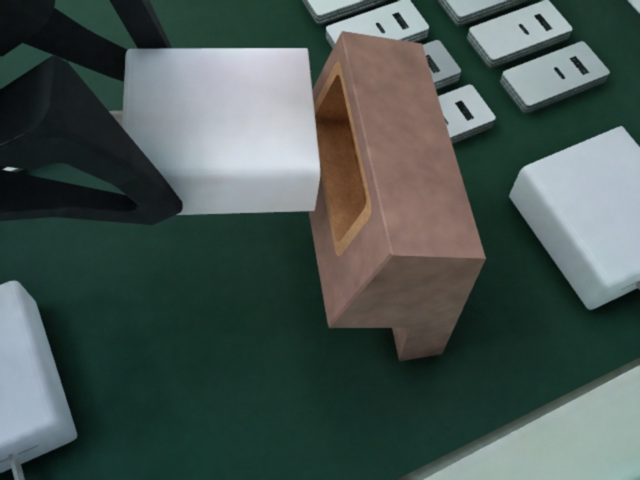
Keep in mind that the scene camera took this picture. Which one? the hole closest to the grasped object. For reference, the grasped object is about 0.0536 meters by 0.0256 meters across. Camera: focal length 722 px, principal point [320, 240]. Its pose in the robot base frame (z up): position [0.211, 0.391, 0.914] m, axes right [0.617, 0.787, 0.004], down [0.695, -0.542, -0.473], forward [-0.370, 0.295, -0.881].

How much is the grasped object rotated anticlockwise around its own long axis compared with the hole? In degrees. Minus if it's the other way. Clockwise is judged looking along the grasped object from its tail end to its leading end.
-2
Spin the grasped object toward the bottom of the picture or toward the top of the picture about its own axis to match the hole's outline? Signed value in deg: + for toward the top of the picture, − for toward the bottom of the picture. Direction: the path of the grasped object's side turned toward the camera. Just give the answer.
2
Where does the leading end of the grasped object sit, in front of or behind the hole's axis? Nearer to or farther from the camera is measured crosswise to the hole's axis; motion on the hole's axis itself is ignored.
Behind
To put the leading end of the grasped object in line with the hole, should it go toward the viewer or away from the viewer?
Toward
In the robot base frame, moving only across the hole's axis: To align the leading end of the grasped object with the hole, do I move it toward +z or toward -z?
+z
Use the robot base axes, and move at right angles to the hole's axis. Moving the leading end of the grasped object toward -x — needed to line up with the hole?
No
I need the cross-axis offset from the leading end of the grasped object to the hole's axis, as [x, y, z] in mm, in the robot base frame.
[11.0, -5.6, 1.4]
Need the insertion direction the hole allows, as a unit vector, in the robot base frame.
[0.46, 0.82, -0.34]
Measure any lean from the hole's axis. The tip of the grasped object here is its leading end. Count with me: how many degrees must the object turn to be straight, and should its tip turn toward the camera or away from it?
14 degrees, away from the camera.
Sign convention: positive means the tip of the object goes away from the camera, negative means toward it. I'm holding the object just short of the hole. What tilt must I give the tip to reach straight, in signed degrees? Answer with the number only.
14
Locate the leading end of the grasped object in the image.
[310, 129]
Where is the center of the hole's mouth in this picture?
[337, 157]
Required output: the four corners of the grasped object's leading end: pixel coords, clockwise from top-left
[307, 44], [320, 173], [314, 214], [302, 92]
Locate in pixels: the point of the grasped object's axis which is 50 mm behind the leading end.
[164, 131]
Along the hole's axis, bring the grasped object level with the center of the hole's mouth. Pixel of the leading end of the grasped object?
[330, 131]
